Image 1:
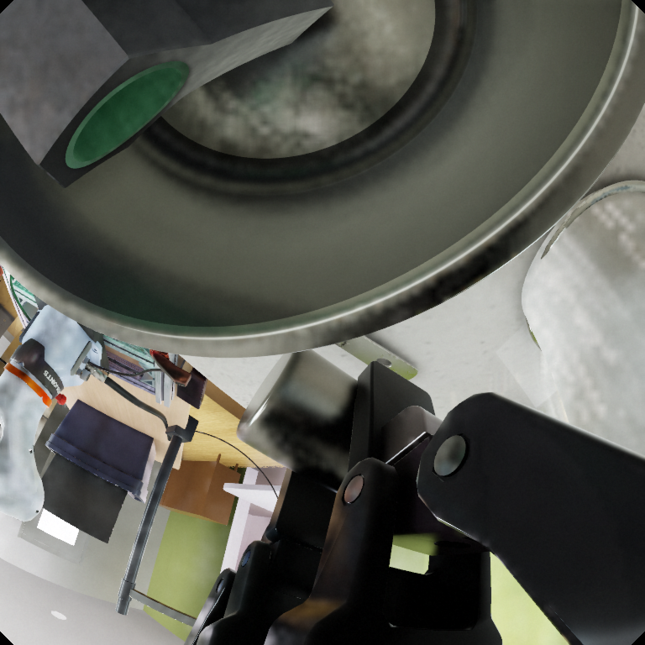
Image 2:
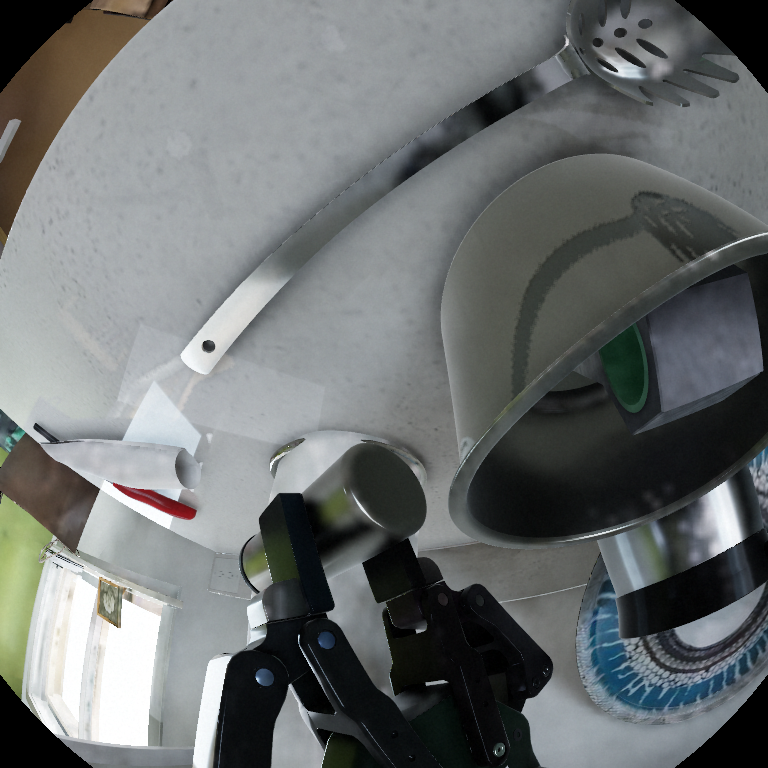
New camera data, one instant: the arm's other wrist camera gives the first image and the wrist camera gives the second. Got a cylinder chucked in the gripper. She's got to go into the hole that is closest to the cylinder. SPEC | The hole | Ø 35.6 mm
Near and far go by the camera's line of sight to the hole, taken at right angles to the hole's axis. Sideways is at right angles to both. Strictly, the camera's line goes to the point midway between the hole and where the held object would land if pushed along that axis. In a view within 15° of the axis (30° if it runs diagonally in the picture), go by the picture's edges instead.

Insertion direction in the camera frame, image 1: [-0.53, -0.65, -0.54]
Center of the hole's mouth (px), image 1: (127,115)
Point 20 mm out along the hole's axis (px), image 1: (169,166)
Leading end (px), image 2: (390,485)
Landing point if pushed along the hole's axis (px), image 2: (658,415)
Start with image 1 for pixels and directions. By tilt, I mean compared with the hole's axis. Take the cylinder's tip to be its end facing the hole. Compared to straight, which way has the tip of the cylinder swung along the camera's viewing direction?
Away from the camera
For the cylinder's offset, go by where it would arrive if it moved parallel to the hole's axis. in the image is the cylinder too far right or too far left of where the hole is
too far left
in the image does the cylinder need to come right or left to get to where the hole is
right
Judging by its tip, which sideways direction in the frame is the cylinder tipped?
Left
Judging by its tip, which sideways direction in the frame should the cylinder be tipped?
Right
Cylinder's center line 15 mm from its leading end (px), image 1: (310,416)
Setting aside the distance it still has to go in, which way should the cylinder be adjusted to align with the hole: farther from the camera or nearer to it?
Farther
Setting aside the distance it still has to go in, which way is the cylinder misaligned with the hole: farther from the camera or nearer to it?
Nearer
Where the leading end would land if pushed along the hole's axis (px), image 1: (43,156)
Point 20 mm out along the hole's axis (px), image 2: (564,367)
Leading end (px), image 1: (264,387)
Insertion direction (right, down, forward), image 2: [0.91, -0.26, -0.31]
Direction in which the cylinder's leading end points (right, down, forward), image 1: [-0.81, -0.58, -0.14]
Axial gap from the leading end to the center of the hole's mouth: 79 mm
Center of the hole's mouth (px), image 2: (618,351)
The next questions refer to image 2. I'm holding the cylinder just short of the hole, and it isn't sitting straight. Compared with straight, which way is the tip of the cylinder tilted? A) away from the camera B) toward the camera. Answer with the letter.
B
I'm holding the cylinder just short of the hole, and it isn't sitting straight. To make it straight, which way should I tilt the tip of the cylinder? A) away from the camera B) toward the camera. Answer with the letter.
A
